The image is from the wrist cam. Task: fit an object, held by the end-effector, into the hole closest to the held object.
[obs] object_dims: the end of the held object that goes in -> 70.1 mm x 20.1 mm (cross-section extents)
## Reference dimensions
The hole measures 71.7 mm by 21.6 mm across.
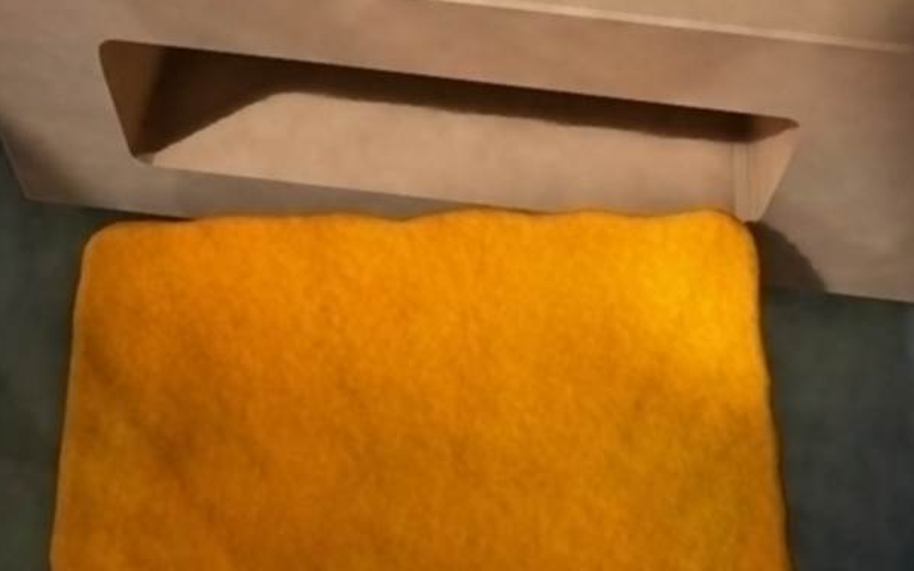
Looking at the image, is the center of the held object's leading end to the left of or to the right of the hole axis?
Left

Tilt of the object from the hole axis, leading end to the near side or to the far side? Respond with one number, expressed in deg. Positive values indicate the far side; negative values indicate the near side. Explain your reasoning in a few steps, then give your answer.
If it were straight, the object would be seen about 58° from end-on
It's seen about 69° from end-on
Its rear end leans 69 - 58 = 11° to the far side, so its leading end points to the near side
Answer: -11

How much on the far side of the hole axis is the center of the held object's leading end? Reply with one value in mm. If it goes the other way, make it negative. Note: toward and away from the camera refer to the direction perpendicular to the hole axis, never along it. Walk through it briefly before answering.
Leading end at (421, 235), hole at (444, 142)
Gap along the axis ≈ 6.3 mm
Pushed straight in, it lands at (428, 189)
Its miss has a component of 48.4 px to the far side
Scale that way ≈ 5.33 px/mm
Offset = 48.4 / 5.33 = 9.1 mm
Answer: 9.1

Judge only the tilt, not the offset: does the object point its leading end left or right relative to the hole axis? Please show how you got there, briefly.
Leading end at (421, 235)
30 mm back along its center line: (426, 512)
If it were straight, that would be at (383, 495)
The difference has a component of 45.4 px right
At about 10.1 px/mm, that's 45.4 / 10.1 = 4.5 mm
Its rear end leans asin(4.5 / 30) = 9° that way, so its leading end points left
Answer: Left

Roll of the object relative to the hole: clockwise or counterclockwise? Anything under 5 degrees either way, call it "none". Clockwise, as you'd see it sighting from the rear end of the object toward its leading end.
none

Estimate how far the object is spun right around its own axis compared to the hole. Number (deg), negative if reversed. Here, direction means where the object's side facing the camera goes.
1
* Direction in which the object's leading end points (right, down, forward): [-0.03, -0.93, 0.36]
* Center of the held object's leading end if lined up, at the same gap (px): (437, 190)
